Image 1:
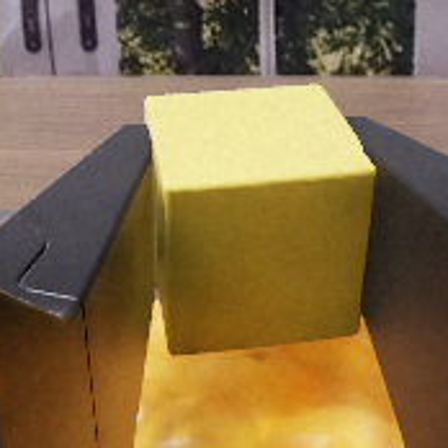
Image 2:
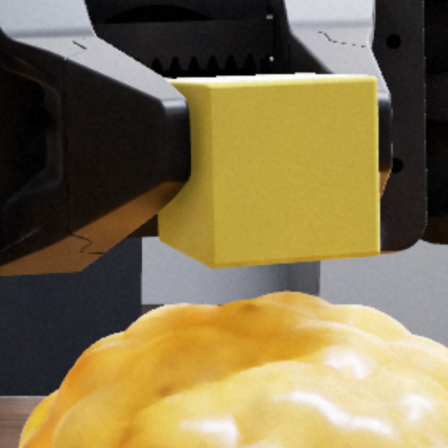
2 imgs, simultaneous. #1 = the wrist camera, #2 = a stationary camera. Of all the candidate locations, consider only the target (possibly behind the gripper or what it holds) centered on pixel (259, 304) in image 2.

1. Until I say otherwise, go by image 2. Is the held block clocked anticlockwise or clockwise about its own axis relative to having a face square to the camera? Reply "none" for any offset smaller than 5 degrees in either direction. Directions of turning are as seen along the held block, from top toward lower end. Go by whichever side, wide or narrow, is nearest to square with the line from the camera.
anticlockwise
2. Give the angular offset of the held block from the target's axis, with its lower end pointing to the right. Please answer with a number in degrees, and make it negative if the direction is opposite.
3
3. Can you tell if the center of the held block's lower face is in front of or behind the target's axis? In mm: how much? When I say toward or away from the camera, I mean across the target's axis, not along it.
2.8 mm in front
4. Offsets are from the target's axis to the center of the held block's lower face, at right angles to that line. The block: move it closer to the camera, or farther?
Farther
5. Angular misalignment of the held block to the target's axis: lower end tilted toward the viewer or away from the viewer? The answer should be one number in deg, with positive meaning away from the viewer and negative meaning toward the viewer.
-7
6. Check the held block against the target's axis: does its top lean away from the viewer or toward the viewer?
away
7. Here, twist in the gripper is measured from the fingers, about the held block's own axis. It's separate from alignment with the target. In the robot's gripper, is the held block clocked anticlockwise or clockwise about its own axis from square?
anticlockwise
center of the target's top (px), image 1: (247, 358)
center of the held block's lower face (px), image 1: (248, 290)
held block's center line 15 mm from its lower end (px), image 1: (251, 196)
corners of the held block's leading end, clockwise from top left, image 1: (150, 248), (312, 233), (360, 337), (168, 359)
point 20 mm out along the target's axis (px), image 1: (247, 230)
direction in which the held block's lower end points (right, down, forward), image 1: [0.04, 0.91, 0.40]
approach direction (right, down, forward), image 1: [0.05, 0.96, 0.29]
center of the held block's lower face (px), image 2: (263, 248)
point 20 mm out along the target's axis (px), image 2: (262, 172)
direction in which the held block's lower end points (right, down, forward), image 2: [0.03, 1.00, 0.06]
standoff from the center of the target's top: 9.4 mm
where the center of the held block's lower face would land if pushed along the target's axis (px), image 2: (262, 311)
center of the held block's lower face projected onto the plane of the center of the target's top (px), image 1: (247, 347)
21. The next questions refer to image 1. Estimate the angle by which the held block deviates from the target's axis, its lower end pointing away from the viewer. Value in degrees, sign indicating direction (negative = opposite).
7
